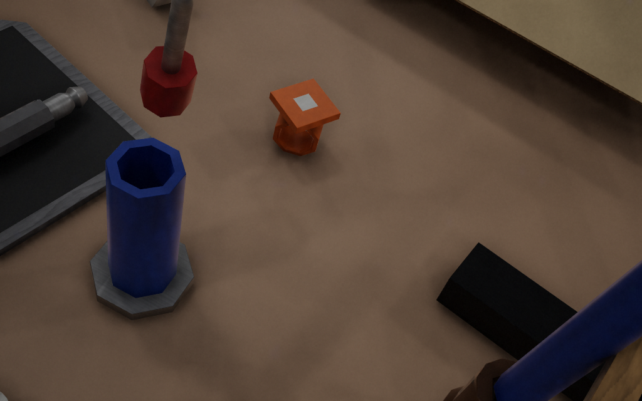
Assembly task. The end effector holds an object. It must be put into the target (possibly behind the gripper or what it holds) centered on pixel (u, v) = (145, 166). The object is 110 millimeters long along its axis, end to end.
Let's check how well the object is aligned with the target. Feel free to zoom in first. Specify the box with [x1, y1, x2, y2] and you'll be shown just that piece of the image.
[20, 0, 300, 280]
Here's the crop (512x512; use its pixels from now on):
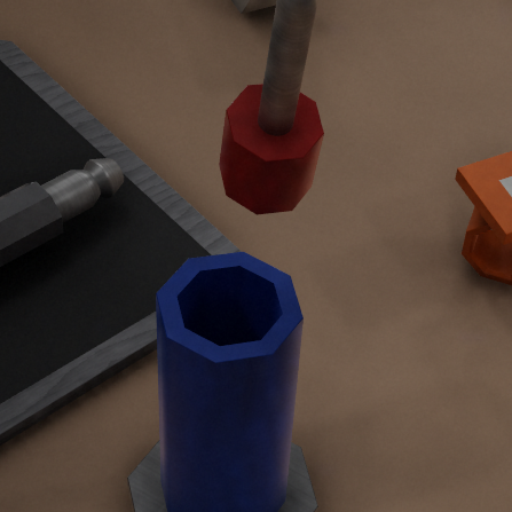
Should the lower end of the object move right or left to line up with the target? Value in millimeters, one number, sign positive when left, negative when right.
+6
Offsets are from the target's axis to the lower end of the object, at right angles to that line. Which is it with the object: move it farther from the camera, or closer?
Move it closer to the camera, 11 mm.
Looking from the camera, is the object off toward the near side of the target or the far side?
Far side
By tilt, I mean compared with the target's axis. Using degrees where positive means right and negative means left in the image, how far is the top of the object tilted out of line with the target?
3°
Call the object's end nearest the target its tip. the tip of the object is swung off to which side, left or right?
left
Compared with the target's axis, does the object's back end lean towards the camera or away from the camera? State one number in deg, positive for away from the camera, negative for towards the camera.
-12
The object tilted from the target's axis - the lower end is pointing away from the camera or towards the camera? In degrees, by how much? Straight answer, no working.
12 degrees away
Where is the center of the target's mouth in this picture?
[230, 305]
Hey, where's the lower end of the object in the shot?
[265, 176]
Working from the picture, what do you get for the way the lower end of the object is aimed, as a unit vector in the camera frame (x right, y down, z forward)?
[-0.26, 0.41, 0.87]
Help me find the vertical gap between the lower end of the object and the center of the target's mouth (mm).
30
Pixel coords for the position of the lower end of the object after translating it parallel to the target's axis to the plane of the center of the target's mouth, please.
[260, 270]
